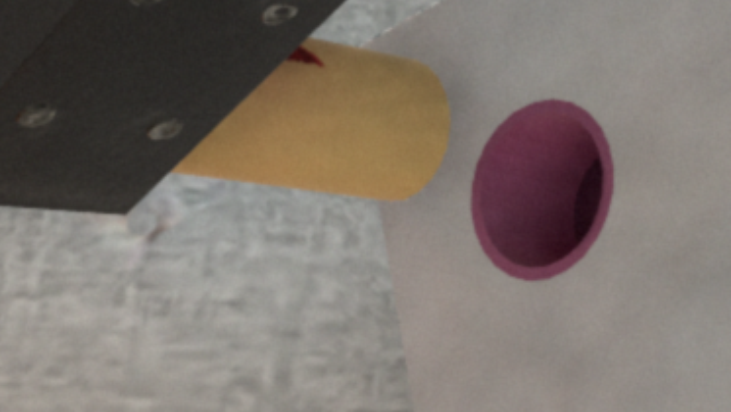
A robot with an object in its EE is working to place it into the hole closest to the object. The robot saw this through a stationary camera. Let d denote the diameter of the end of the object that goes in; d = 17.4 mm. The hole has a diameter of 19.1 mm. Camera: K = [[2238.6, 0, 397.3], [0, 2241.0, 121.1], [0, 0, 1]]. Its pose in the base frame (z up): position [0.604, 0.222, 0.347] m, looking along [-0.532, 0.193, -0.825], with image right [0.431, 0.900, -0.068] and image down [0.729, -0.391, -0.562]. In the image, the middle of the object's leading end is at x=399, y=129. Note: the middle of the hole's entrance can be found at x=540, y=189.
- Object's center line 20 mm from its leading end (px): x=274, y=109
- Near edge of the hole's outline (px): x=600, y=204
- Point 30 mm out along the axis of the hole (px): x=368, y=148
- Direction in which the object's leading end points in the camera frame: [0.71, 0.12, 0.69]
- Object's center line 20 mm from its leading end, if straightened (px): x=278, y=99
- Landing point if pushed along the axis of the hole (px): x=487, y=151
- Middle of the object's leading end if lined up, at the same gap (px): x=452, y=168

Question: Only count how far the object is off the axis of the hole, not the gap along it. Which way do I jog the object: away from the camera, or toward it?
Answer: toward

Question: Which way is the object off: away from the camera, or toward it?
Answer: away

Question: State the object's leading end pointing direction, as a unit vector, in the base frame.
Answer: [0.02, 0.73, -0.69]

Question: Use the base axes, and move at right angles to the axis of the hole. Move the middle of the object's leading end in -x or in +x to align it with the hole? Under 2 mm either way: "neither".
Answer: +x

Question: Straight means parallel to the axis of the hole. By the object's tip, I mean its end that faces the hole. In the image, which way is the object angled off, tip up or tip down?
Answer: Tip up

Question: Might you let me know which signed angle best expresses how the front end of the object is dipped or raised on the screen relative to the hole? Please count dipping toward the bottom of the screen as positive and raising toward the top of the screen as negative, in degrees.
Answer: -3.4°

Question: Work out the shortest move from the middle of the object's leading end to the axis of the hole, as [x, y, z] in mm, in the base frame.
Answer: [9.6, 2.4, 2.8]

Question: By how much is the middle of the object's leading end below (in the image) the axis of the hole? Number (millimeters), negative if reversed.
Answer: -3

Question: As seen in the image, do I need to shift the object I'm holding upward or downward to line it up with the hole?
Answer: downward

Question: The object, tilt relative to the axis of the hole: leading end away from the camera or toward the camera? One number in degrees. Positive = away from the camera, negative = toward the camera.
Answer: -1.2
